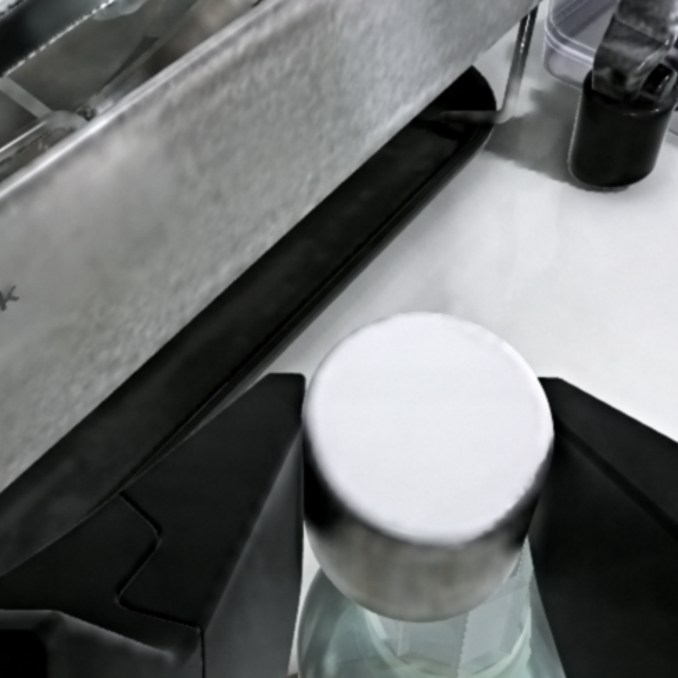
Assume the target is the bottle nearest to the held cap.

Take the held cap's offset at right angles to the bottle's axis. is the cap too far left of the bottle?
yes
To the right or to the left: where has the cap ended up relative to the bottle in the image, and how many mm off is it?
To the left, 5.0 mm
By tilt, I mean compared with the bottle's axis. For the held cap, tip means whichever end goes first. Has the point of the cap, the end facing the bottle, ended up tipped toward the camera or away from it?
Away from it
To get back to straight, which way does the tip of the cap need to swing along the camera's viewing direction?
Toward the camera
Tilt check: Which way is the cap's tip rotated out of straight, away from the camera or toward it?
The tip is rotated 7° away from the camera.
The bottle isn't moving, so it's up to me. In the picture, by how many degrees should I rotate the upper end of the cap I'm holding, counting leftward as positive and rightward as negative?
2°
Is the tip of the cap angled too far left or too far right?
Too far left
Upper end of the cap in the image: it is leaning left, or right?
right
